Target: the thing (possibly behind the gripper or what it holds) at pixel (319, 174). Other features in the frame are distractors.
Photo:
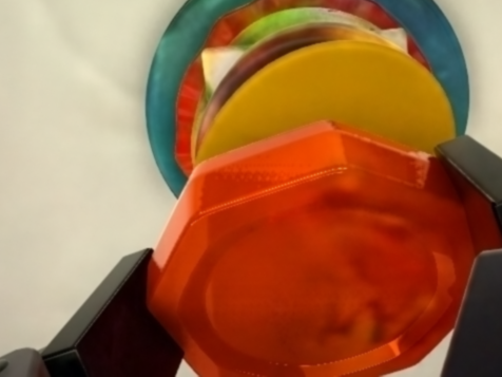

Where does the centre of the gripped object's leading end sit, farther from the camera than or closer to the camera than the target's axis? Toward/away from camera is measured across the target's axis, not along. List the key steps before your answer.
Leading end at (311, 244), target at (319, 174)
Gap along the axis ≈ 21.0 mm
Pushed straight on, it lands at (304, 197)
Its miss has a component of 20.2 px farther from the camera
Scale that way ≈ 3.62 px/mm
Offset = 20.2 / 3.62 = 5.6 mm
Answer: farther
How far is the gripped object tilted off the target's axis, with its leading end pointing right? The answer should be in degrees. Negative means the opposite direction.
-2
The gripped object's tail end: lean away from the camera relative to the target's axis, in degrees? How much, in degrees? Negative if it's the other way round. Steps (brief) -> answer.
Leading end at (311, 244)
10 mm back along its center line: (318, 282)
If it were straight, that would be at (314, 273)
The difference has a component of 10.6 px farther from the camera
At about 4.25 px/mm, that's 10.6 / 4.25 = 2.5 mm
Its tail end leans asin(2.5 / 10) = 14° that way, so its leading end points closer to the camera
Answer: 14
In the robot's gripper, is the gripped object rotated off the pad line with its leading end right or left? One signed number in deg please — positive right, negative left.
0
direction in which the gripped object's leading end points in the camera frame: [-0.10, -0.56, 0.82]
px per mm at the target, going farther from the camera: 3.7
